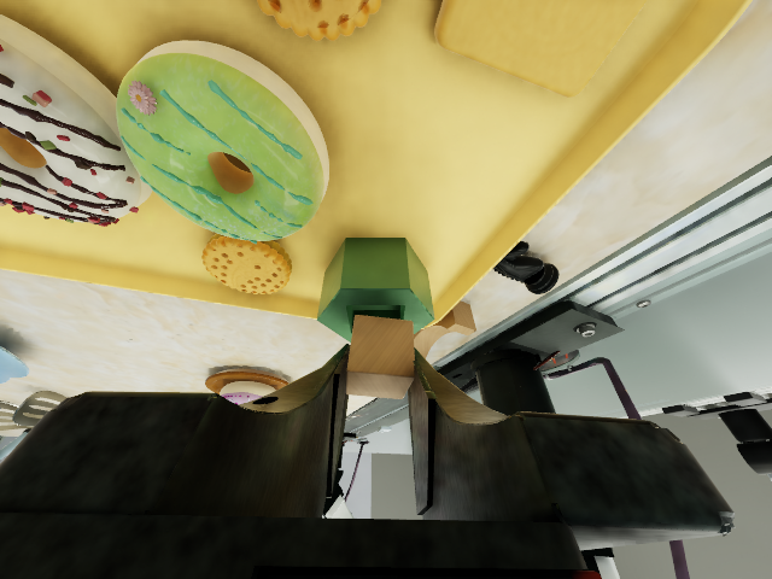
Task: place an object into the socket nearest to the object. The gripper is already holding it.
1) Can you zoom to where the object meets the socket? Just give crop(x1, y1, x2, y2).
crop(320, 240, 490, 410)
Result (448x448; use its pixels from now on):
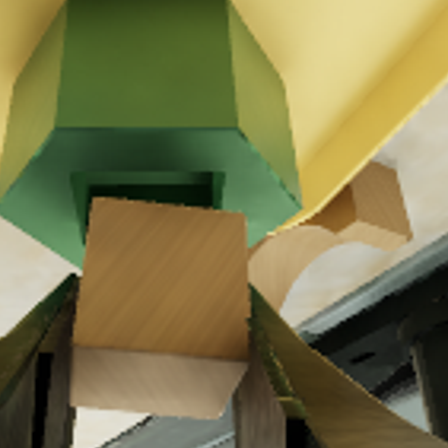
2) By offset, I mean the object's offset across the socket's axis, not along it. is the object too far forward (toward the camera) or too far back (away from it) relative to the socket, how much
too far forward, 6.2 mm
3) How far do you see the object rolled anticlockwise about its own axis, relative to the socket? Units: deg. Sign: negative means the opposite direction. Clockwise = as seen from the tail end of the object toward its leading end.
-7
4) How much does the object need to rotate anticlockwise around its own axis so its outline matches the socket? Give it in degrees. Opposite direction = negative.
+7
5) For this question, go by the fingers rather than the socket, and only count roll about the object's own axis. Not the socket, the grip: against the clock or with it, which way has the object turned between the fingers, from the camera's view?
with
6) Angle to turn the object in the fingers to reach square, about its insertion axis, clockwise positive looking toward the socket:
-6°
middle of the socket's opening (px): (148, 212)
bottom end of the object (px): (161, 243)
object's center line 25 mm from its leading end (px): (154, 362)
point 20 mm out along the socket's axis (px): (148, 296)
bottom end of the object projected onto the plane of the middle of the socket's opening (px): (161, 197)
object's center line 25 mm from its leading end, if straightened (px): (162, 365)
